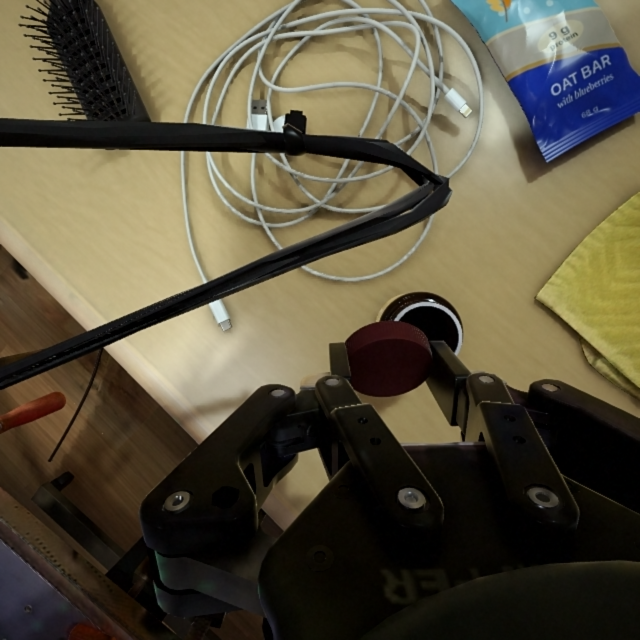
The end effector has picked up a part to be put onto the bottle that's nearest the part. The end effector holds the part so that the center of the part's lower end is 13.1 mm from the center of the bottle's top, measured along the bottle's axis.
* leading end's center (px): x=384, y=353
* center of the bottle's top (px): x=425, y=337
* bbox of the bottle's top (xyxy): [389, 302, 462, 372]
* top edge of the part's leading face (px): x=390, y=320
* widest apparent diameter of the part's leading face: 89 px
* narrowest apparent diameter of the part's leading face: 60 px
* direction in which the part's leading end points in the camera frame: [-0.01, -0.66, 0.75]
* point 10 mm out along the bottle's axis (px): x=429, y=339
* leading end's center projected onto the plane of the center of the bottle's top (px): x=383, y=349

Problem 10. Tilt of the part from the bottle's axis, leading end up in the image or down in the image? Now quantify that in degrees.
38° up

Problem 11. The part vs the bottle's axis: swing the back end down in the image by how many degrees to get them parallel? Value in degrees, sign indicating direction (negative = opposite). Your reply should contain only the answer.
-38

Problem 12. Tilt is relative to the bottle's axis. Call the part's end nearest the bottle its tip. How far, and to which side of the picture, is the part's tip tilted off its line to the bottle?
7° to the left

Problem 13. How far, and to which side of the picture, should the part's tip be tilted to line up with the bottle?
7° to the right

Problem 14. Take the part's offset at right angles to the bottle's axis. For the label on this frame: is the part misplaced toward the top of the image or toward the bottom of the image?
Bottom

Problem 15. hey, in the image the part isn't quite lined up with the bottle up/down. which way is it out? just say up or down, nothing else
down
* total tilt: 39°
